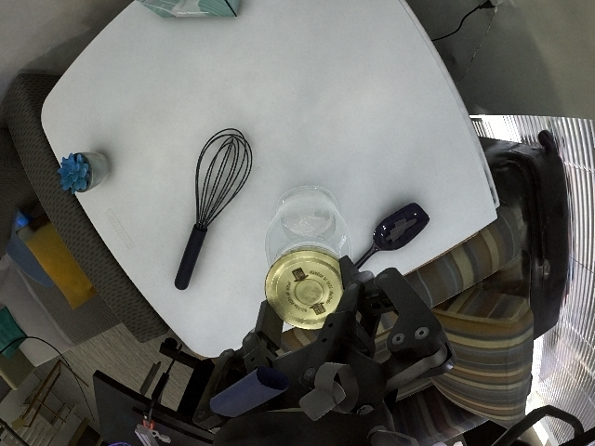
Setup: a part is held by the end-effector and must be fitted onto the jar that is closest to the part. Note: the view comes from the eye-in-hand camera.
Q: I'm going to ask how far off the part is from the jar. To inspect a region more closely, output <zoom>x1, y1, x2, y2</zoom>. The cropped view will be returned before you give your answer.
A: <zoom>230, 180, 390, 340</zoom>
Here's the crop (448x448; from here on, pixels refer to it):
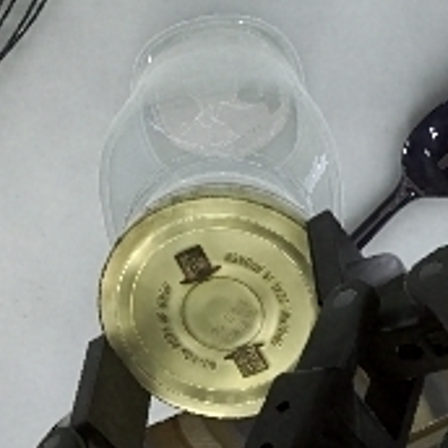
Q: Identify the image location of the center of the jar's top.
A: (222, 263)
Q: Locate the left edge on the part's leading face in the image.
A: (107, 291)
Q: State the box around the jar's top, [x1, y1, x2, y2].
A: [121, 169, 324, 346]
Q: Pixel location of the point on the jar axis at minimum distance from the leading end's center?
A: (223, 297)
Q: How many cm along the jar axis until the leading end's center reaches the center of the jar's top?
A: 1.8 cm
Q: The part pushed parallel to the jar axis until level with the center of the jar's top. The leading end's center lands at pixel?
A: (224, 264)
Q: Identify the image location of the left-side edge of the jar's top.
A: (120, 264)
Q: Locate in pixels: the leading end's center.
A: (225, 297)
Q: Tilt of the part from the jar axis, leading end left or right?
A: Right
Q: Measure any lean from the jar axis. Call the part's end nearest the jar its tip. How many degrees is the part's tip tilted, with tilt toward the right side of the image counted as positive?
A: 7°
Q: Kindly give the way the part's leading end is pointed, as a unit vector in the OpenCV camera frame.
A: [0.15, -0.22, 0.96]
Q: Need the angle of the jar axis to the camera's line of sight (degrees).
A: 29°
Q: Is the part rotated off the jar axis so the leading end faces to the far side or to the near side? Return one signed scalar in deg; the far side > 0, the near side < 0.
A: 6
